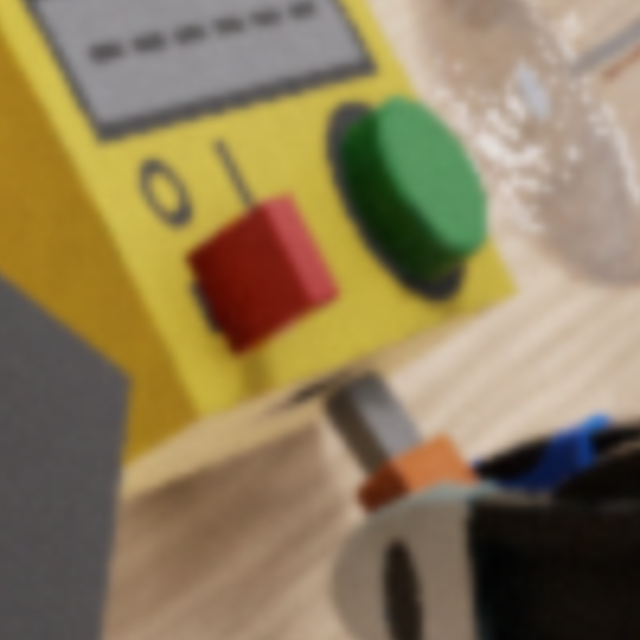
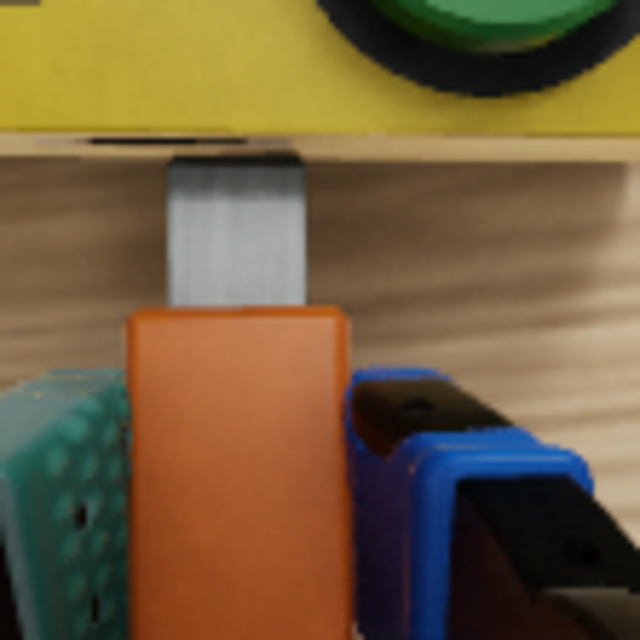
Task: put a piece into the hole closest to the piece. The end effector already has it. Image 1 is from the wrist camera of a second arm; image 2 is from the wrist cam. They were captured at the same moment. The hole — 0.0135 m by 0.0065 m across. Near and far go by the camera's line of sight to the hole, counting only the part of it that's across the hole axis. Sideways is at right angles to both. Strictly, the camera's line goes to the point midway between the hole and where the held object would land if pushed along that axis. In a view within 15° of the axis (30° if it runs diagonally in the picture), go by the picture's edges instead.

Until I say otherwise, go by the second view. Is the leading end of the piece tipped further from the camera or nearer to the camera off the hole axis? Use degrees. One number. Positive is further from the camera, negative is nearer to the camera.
10

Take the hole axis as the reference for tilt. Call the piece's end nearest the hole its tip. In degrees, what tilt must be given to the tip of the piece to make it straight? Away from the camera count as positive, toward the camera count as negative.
-10°

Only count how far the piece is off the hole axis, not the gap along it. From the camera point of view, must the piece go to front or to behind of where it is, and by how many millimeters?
To behind, 3 mm

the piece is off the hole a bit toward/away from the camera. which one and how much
toward, 3 mm

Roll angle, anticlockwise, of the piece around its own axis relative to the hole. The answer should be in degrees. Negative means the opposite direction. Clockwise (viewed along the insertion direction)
1

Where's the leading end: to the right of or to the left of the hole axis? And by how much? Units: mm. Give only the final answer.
7 mm right
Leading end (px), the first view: (346, 385)
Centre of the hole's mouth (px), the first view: (308, 393)
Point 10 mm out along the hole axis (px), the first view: (337, 454)
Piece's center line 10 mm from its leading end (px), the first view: (383, 440)
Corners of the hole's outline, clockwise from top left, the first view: (267, 413), (303, 390), (349, 372), (313, 395)
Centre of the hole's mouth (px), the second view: (163, 142)
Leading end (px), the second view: (237, 156)
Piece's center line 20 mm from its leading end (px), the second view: (240, 375)
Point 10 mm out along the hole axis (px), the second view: (164, 250)
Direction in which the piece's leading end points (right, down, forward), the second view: [-0.01, -1.00, 0.02]
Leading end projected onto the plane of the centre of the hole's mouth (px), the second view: (237, 141)
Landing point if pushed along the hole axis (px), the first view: (342, 376)

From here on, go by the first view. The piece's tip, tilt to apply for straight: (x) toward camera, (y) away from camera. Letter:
x

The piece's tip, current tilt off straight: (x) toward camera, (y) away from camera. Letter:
y
